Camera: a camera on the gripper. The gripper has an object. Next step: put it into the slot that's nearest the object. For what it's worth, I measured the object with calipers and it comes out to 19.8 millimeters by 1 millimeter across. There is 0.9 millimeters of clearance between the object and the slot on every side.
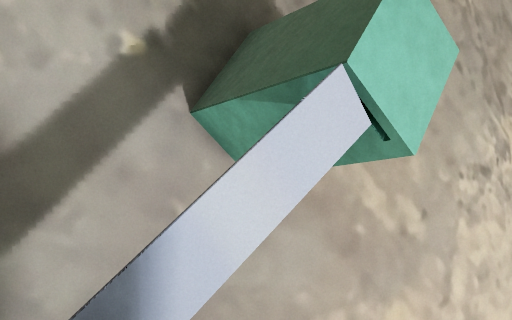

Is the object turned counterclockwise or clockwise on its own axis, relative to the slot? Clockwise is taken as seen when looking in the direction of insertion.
clockwise
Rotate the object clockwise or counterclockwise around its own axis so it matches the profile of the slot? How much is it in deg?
4° counterclockwise
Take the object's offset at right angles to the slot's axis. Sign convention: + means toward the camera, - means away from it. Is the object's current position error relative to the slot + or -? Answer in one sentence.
The error is +.
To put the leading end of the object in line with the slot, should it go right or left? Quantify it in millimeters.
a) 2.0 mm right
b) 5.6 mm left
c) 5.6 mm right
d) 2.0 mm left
c
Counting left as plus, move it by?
-5.6 mm
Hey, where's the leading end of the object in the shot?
(355, 94)
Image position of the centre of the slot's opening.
(368, 115)
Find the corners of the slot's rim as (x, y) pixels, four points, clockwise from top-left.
(343, 89), (351, 86), (391, 140), (383, 141)
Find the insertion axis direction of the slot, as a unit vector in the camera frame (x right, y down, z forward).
[0.46, -0.73, 0.50]
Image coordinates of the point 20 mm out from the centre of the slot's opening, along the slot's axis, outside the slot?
(342, 166)
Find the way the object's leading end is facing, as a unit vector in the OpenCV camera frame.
[0.65, -0.63, 0.43]
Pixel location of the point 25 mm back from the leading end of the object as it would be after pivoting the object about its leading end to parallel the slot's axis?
(319, 163)
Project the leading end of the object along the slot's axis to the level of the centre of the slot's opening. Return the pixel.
(361, 84)
